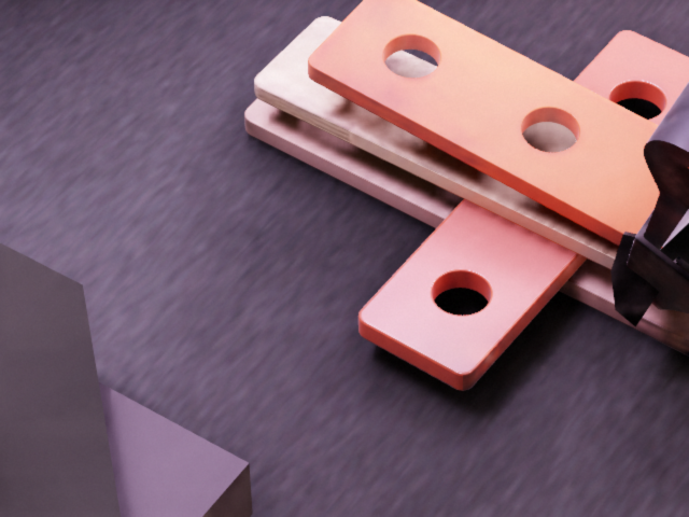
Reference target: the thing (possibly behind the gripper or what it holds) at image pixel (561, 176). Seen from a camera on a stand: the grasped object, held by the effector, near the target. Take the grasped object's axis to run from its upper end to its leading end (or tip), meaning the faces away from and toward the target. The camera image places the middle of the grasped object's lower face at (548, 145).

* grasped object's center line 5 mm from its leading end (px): (550, 131)
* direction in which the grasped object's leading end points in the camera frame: [-0.02, 0.60, 0.80]
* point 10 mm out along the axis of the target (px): (563, 144)
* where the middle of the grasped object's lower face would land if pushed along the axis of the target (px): (547, 169)
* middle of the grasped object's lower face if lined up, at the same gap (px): (562, 153)
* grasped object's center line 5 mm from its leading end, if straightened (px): (550, 129)
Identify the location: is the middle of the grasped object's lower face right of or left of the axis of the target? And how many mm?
left, 3.1 mm
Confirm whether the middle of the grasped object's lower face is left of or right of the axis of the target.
left
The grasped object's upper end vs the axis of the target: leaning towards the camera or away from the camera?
towards
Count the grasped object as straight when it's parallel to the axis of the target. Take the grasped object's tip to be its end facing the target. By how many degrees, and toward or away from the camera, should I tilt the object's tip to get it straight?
5 degrees, toward the camera.
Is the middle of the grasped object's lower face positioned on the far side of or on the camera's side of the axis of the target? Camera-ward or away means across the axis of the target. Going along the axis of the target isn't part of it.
far side
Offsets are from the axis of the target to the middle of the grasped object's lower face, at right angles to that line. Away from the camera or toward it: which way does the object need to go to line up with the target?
toward
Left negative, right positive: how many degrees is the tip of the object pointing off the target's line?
-2°
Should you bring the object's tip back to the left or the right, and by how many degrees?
The right, 2°
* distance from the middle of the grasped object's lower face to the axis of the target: 3.7 mm
